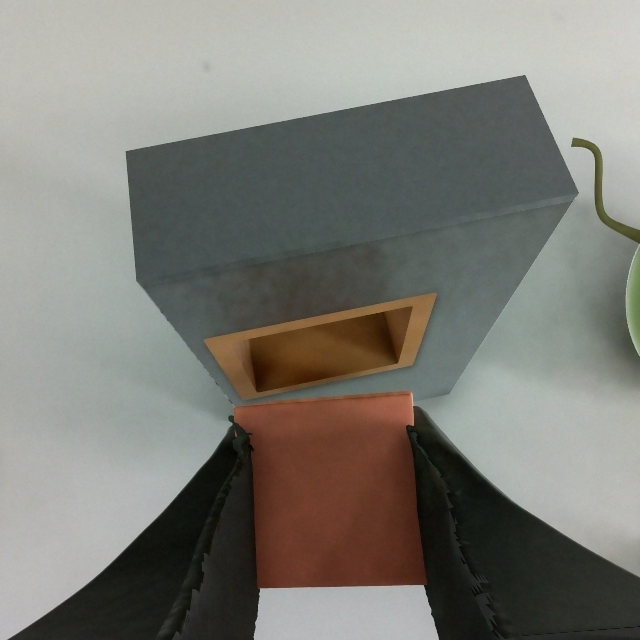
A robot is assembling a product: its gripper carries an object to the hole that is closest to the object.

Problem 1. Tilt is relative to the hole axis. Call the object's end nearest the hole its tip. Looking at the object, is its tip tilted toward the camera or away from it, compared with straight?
toward
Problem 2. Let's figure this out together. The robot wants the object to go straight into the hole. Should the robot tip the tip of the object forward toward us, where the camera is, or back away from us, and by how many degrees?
Back away from us, 16 degrees.
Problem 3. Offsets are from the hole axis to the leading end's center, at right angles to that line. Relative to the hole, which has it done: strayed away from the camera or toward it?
away
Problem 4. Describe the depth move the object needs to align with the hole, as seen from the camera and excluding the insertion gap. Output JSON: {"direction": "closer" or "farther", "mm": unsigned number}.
{"direction": "closer", "mm": 3}
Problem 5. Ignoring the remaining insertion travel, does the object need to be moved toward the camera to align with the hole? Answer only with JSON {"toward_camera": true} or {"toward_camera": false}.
{"toward_camera": true}
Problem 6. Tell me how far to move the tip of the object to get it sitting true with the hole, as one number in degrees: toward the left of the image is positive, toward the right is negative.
8°
